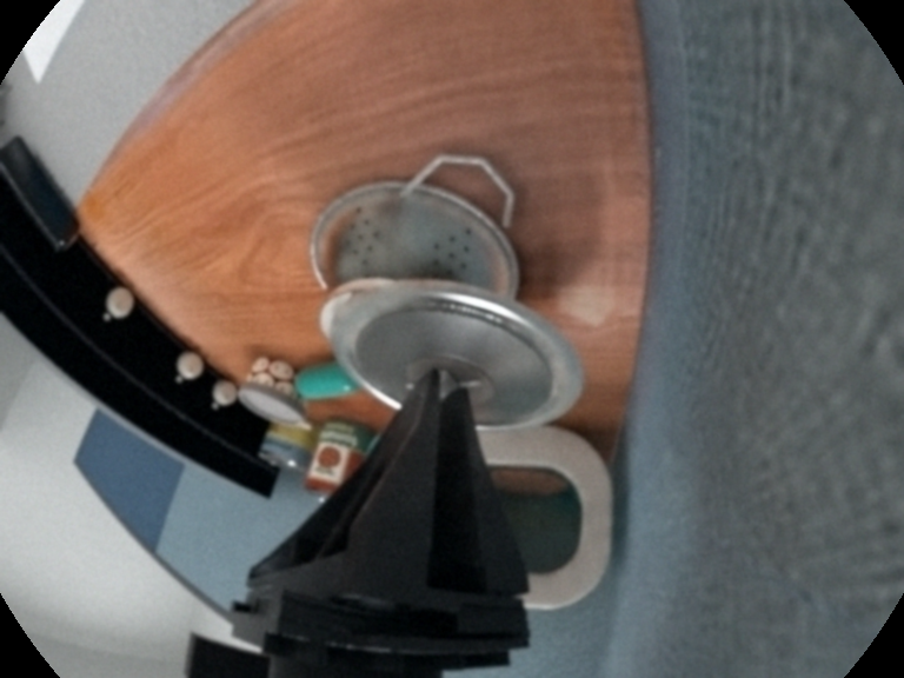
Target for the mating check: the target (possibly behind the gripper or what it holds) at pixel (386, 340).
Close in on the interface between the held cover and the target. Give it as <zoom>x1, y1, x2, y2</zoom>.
<zoom>180, 110, 710, 640</zoom>
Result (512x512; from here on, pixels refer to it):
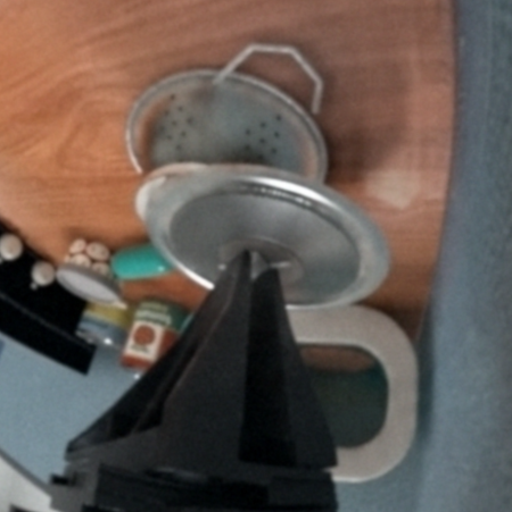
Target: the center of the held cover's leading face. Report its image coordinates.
[262, 255]
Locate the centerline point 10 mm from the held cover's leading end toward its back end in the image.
[257, 276]
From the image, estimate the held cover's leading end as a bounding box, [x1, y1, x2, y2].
[146, 164, 389, 307]
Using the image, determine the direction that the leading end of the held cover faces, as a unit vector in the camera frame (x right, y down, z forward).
[0.21, -0.79, 0.58]
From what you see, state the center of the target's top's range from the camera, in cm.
15.4 cm
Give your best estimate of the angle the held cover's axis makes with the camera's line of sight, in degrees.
60
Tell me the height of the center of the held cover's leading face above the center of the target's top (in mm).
10.9
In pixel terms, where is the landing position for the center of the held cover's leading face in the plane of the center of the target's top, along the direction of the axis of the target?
[267, 234]
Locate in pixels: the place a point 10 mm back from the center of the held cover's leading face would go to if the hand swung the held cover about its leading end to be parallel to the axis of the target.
[258, 276]
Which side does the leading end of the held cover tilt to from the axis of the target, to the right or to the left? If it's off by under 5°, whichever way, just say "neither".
neither
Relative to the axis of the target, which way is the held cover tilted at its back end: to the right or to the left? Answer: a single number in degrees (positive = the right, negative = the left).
-2
